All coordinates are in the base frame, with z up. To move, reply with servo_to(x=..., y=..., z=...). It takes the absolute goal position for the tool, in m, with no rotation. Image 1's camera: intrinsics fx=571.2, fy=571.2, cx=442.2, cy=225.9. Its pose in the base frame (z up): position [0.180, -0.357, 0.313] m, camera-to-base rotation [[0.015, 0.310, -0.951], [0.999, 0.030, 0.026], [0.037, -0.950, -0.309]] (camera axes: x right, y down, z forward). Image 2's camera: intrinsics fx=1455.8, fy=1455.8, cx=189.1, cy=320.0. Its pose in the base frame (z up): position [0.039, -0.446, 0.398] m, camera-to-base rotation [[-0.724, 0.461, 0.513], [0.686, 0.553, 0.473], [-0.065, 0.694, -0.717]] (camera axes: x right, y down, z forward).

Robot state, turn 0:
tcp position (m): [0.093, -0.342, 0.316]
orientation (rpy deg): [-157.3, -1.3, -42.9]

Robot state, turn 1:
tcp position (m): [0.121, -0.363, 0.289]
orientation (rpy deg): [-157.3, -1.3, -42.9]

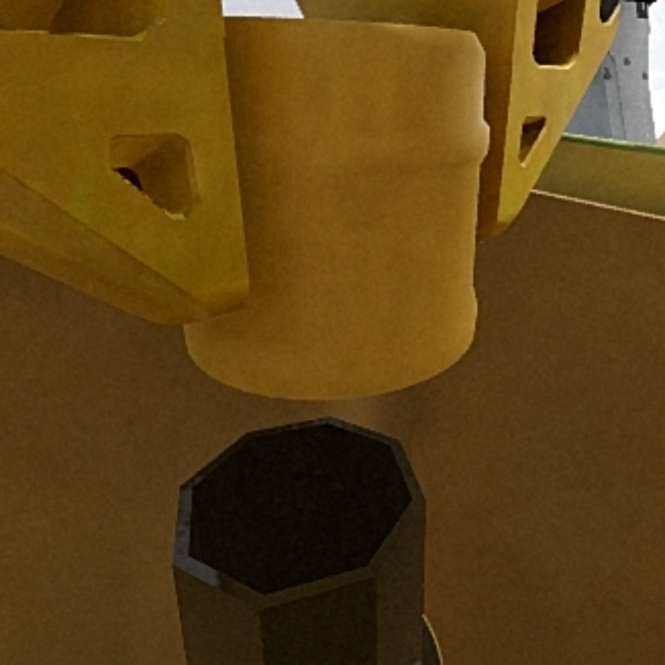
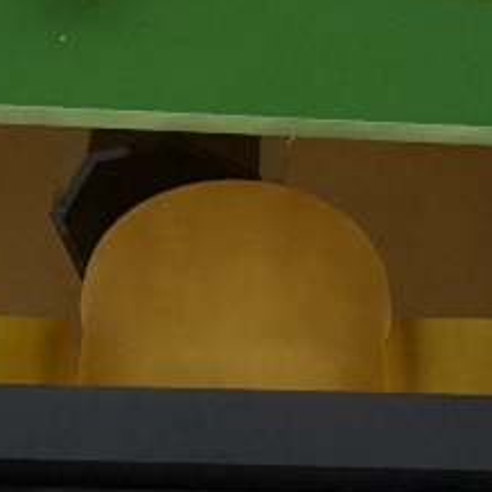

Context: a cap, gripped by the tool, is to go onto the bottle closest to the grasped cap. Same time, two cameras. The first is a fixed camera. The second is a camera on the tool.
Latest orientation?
[-157.3, -1.3, -42.9]
